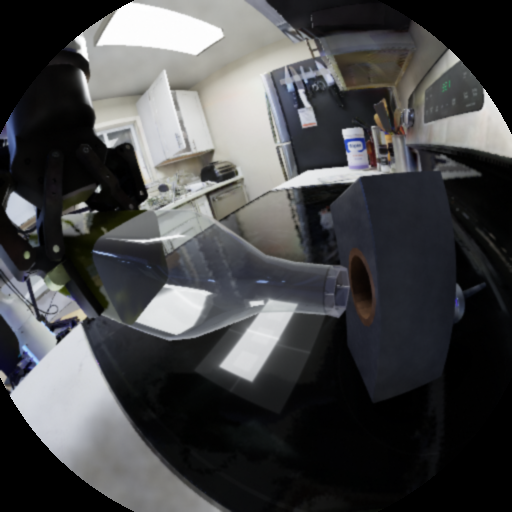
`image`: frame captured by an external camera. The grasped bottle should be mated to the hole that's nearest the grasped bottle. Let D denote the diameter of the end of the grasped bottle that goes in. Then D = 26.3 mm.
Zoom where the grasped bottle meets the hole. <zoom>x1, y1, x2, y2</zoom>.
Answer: <zoom>150, 90, 440, 380</zoom>
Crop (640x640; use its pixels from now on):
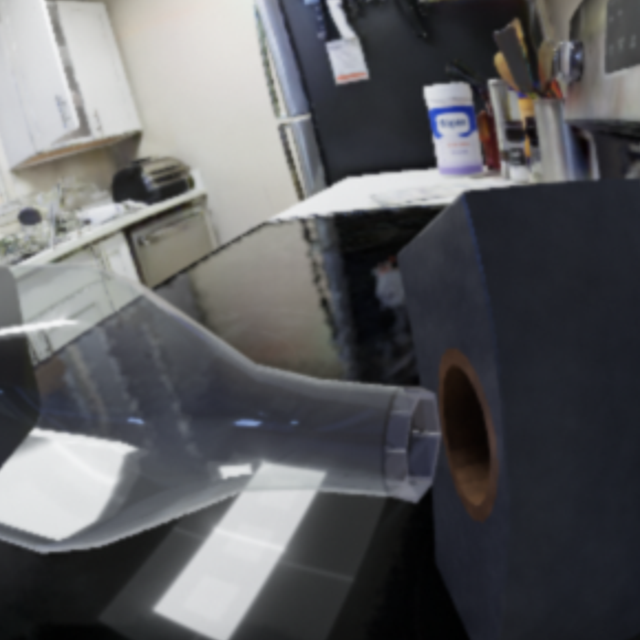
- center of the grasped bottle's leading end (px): (420, 443)
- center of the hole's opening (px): (464, 435)
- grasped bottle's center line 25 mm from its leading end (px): (309, 434)
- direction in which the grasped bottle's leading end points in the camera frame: [0.99, 0.09, -0.14]
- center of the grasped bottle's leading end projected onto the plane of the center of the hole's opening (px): (459, 435)
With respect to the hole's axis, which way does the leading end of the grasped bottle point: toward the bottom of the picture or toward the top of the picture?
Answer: down
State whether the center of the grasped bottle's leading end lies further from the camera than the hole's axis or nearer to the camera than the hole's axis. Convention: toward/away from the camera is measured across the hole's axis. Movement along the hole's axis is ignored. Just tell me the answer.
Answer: further
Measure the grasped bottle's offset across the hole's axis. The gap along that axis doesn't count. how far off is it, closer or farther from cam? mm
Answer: farther, 3.3 mm
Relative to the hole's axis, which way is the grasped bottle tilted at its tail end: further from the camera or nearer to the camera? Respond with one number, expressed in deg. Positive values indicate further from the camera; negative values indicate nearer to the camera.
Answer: -7
